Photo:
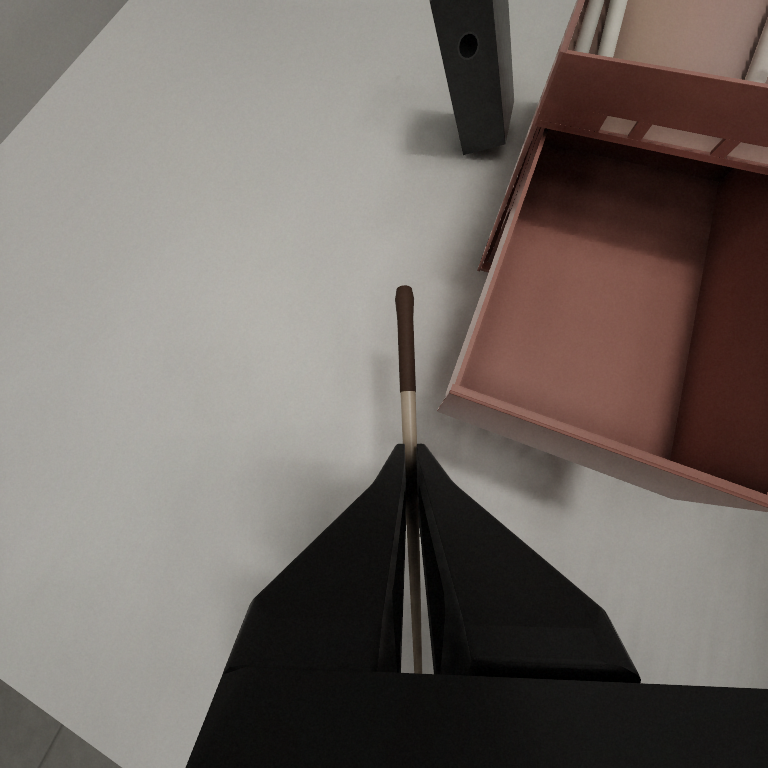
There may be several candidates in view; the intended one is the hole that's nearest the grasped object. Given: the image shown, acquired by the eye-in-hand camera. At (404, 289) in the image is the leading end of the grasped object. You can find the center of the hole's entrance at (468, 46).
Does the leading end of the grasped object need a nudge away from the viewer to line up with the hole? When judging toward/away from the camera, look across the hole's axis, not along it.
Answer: yes
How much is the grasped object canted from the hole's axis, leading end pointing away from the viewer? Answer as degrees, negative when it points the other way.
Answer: -1
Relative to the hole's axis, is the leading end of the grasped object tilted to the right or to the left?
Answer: left
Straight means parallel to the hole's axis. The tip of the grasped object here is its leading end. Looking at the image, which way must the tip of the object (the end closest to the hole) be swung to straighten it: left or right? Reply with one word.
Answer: right
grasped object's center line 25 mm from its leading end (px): (406, 344)
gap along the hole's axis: 157 mm
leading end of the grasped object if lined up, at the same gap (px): (404, 291)
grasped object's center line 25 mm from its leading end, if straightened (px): (390, 341)
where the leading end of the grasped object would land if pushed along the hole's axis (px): (469, 42)
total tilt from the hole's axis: 15°
